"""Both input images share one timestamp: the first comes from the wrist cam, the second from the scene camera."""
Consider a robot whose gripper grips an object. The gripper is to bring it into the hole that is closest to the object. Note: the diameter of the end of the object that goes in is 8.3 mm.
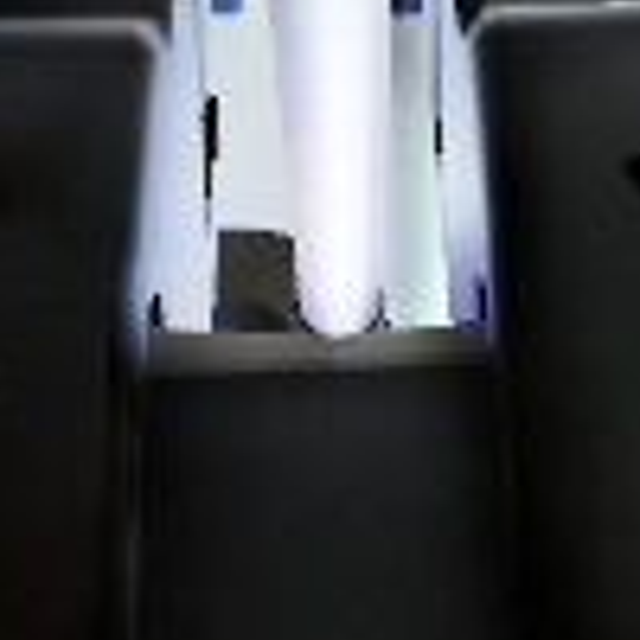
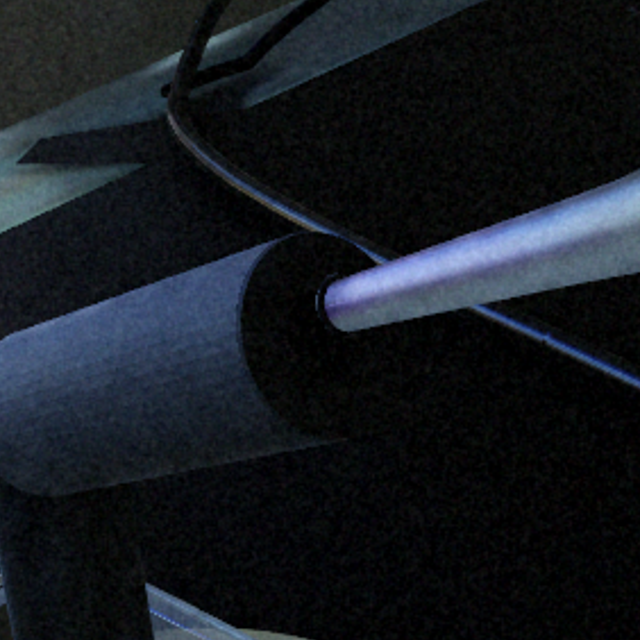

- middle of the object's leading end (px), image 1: x=340, y=310
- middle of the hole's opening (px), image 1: x=233, y=365
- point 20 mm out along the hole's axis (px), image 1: x=232, y=194
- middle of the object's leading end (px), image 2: x=338, y=306
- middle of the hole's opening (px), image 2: x=326, y=334
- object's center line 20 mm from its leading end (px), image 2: x=486, y=265
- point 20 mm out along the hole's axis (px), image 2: x=455, y=299
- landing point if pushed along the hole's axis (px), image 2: x=266, y=327
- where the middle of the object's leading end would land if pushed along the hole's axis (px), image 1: x=337, y=409
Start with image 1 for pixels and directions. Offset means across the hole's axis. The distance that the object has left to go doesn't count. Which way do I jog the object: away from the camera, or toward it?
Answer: away
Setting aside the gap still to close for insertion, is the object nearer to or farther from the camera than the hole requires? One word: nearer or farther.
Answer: nearer
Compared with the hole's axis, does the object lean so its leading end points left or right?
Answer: right
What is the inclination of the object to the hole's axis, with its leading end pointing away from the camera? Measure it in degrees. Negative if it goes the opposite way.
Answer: -1
